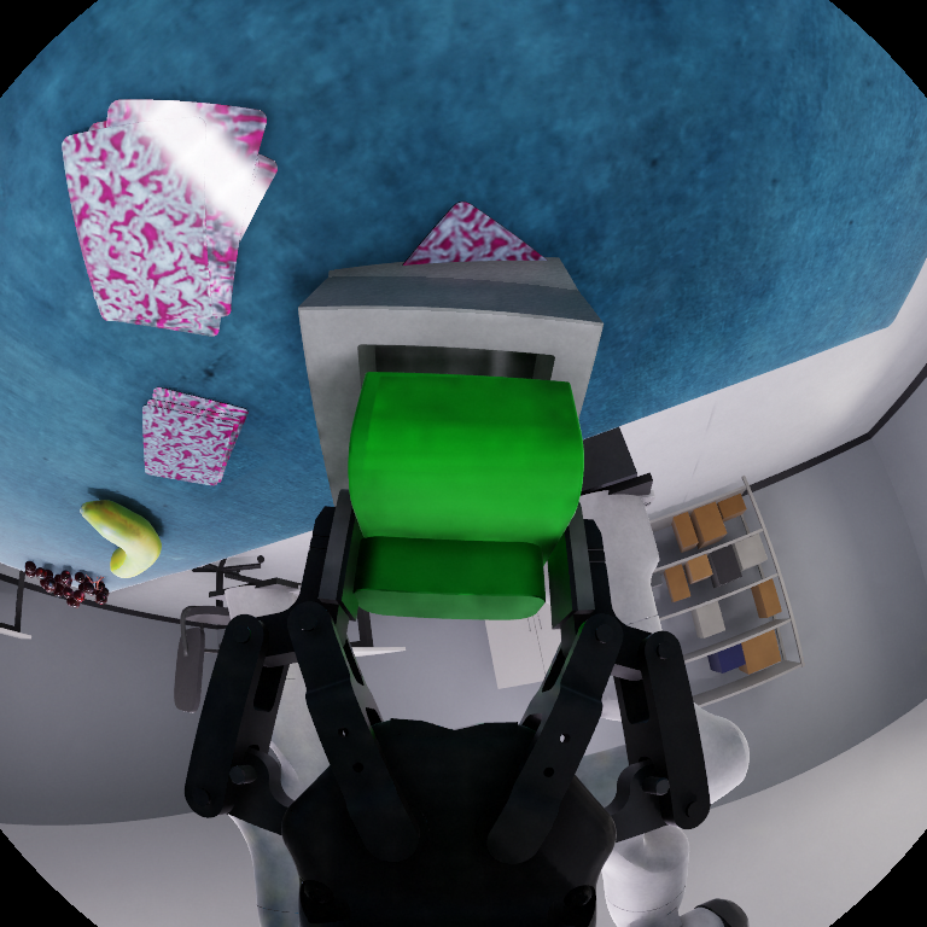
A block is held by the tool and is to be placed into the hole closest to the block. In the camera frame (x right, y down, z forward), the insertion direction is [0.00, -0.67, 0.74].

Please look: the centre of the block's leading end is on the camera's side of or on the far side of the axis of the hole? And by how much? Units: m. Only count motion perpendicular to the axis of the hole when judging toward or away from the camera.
0.000 m
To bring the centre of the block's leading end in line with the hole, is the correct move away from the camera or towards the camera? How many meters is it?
0.000 m
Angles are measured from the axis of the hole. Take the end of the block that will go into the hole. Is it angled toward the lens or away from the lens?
Toward the lens
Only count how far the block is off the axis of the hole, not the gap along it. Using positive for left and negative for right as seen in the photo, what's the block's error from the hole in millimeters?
-4 mm
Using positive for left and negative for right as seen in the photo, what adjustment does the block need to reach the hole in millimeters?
+4 mm
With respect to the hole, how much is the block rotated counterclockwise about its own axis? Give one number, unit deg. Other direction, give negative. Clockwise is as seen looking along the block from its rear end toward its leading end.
1
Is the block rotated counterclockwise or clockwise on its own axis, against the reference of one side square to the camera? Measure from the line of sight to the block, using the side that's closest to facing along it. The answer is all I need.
clockwise
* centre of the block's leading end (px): [463, 442]
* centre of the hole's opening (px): [451, 430]
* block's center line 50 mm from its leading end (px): [460, 580]
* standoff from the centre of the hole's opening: 0.007 m
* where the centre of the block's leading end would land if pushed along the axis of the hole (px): [463, 429]
